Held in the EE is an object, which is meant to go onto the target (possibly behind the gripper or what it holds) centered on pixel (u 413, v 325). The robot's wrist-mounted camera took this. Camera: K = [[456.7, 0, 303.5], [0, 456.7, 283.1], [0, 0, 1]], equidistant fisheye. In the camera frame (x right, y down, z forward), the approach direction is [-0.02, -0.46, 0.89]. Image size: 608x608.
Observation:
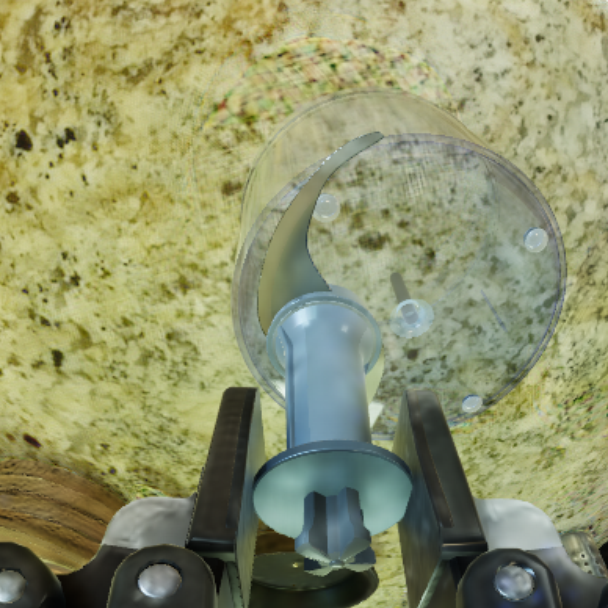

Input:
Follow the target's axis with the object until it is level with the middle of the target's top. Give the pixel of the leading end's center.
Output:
(319, 292)
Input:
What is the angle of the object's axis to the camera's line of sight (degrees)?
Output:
31
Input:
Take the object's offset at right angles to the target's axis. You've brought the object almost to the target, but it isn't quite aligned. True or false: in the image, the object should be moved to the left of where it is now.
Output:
False
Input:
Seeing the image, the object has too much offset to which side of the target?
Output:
The left
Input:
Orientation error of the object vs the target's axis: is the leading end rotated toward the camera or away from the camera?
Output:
Away
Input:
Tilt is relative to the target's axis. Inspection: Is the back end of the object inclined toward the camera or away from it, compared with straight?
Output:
The back end is inclined 2° toward the camera.
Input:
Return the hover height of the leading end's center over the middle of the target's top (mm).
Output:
19
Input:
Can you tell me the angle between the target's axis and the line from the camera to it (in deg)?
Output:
36
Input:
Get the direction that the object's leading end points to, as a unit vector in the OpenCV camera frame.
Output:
[0.01, -0.44, 0.90]
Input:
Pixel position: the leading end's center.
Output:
(323, 326)
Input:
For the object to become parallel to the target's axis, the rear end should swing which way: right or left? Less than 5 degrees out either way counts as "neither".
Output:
neither
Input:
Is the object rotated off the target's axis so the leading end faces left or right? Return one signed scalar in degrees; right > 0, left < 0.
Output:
1
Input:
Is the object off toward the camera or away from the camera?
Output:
toward the camera
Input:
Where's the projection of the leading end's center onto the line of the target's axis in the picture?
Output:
(427, 360)
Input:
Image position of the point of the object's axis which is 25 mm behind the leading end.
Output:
(326, 385)
